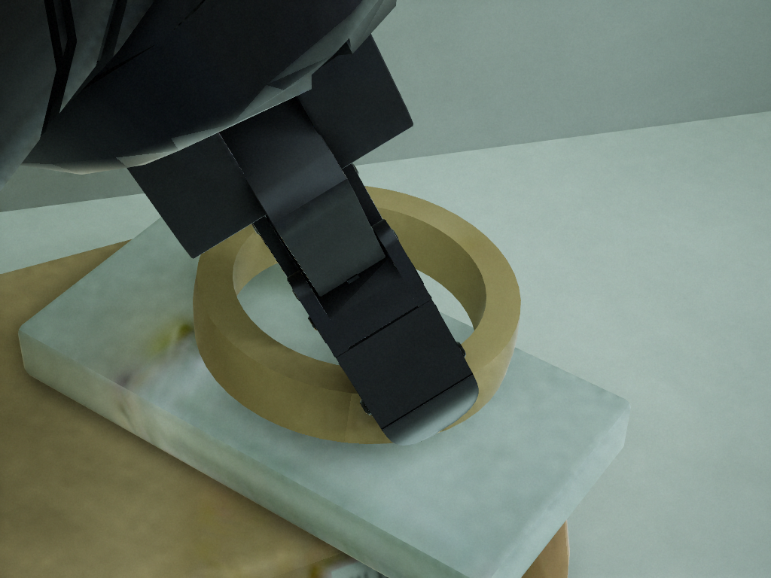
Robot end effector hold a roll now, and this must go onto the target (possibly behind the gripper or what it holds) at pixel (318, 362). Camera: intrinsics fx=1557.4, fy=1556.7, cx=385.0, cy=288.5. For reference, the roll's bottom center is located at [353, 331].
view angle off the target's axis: 46°
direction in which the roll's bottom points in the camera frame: [-0.13, 0.76, 0.64]
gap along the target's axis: 25.6 mm
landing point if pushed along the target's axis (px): [352, 390]

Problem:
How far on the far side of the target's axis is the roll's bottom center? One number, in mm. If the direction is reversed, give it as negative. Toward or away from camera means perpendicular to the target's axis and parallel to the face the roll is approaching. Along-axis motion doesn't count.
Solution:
-12.7

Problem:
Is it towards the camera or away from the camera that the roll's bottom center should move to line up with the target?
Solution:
away

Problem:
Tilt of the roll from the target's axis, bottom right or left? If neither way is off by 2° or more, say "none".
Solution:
left

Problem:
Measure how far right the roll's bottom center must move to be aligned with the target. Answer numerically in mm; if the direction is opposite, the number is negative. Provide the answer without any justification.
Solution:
-10.8

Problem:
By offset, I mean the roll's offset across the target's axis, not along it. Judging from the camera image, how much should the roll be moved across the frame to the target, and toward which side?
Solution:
10.8 mm toward the left

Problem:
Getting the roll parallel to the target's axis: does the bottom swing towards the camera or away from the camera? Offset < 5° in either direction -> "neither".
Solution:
neither
